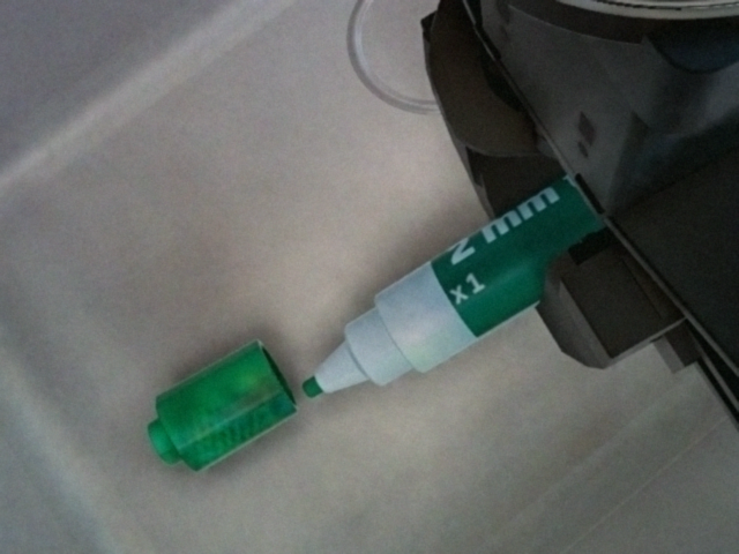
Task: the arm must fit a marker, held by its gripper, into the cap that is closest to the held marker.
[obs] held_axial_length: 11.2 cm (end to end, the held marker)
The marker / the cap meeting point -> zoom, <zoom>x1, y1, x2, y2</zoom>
<zoom>220, 240, 480, 500</zoom>
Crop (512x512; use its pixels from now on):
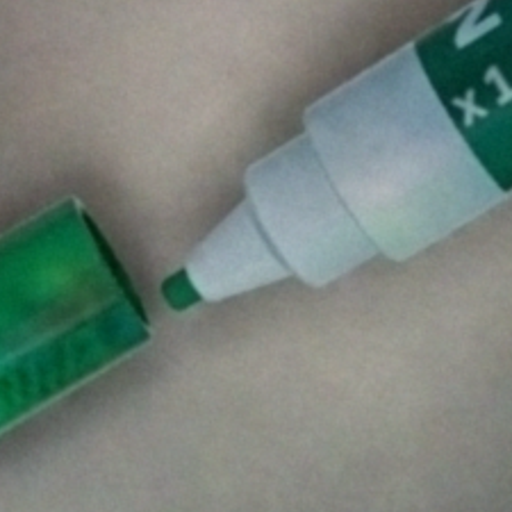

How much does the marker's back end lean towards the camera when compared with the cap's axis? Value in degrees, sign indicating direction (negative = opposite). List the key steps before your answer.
If it were straight, the marker would be seen about 86° from end-on
It's seen about 71° from end-on
Its back end leans 86 - 71 = 15° towards the camera, so its leading end points away from the camera
Answer: 15

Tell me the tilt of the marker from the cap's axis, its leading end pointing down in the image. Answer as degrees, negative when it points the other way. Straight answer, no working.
1

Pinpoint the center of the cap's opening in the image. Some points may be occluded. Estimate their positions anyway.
(115, 267)

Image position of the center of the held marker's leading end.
(168, 298)

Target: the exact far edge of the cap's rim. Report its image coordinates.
(120, 264)

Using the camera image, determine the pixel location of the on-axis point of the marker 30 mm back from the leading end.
(423, 141)

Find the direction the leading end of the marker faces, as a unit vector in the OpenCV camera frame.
[-0.83, 0.53, 0.20]

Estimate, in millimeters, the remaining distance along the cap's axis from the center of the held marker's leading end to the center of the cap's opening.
3.4 mm

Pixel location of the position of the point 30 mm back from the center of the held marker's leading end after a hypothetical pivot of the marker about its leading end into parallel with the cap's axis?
(428, 145)

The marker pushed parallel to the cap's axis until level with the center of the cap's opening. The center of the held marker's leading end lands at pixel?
(138, 315)

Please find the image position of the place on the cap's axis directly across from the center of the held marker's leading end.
(144, 249)
